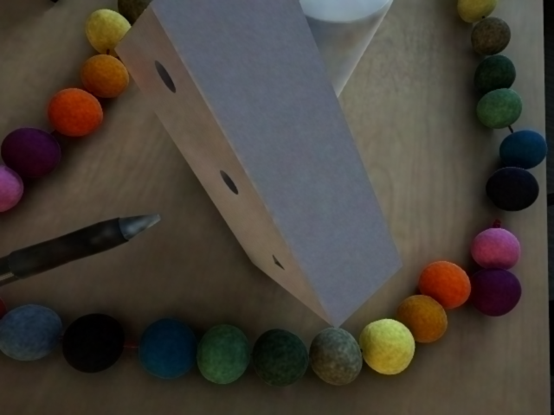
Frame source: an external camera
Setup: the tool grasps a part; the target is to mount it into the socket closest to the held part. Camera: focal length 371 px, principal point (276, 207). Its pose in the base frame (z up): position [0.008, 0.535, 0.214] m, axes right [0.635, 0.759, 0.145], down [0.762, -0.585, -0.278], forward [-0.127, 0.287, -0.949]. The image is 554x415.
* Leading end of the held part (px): (159, 216)
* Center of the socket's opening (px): (229, 182)
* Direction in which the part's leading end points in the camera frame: [0.94, -0.34, 0.09]
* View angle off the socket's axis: 77°
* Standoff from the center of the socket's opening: 27.6 mm
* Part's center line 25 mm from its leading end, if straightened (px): (96, 260)
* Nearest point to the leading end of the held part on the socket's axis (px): (167, 226)
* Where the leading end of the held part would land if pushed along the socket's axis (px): (221, 173)
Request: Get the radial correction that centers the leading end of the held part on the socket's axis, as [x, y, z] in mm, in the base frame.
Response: [4.4, 0.0, -0.4]
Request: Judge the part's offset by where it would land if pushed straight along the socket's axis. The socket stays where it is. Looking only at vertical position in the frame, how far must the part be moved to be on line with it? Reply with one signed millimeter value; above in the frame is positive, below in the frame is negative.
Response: -4.3 mm
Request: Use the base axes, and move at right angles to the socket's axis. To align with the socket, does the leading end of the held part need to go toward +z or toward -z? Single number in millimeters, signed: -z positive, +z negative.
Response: +0.4
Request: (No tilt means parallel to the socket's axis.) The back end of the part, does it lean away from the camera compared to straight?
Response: Yes
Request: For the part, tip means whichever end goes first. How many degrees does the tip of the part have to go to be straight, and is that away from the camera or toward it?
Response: 14°, away from the camera
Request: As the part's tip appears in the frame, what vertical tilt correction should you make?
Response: Tip tilted up
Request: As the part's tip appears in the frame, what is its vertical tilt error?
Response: Tip tilted down
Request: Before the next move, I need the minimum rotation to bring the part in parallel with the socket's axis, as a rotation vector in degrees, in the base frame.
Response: [-9, 0, 19]
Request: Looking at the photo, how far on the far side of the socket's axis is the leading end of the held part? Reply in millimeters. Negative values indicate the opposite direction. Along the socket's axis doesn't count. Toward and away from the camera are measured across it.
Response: +0.8
